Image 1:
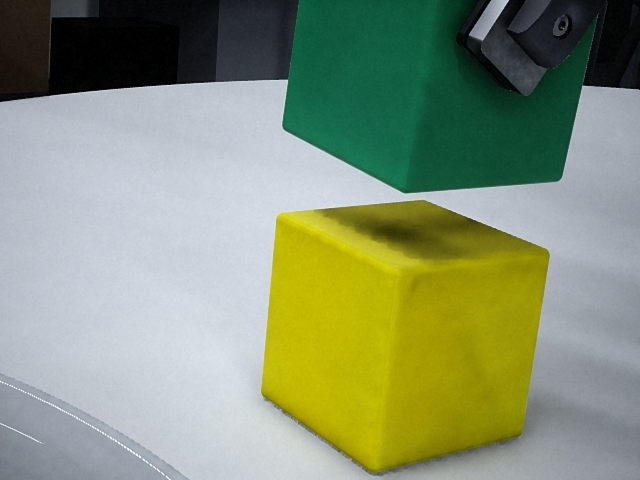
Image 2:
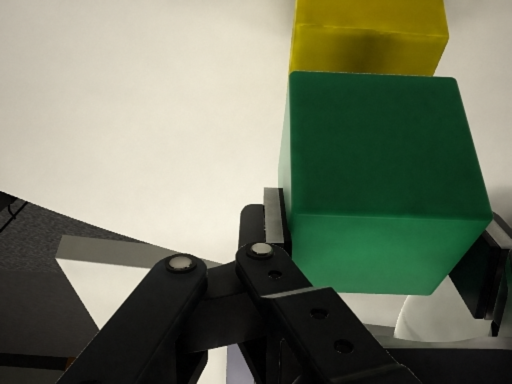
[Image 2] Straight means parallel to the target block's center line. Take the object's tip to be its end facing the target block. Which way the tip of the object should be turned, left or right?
It should be turned to the right.
